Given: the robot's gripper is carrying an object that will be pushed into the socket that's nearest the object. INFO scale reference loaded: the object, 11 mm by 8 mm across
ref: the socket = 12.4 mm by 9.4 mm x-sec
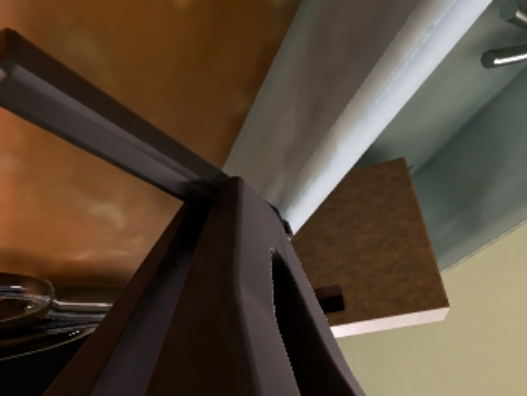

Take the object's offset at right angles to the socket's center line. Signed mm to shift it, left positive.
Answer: -1.1 mm
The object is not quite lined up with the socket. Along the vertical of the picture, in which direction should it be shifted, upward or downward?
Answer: Downward
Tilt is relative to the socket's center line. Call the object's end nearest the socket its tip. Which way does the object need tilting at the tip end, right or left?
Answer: Left
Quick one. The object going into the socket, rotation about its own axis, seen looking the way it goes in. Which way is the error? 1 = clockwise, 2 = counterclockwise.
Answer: 2
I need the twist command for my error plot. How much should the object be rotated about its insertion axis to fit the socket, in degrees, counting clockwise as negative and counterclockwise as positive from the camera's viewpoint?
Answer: -11.9°
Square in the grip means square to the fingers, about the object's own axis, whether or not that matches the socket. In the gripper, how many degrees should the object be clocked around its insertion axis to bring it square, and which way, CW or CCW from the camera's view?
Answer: 7.3° CW
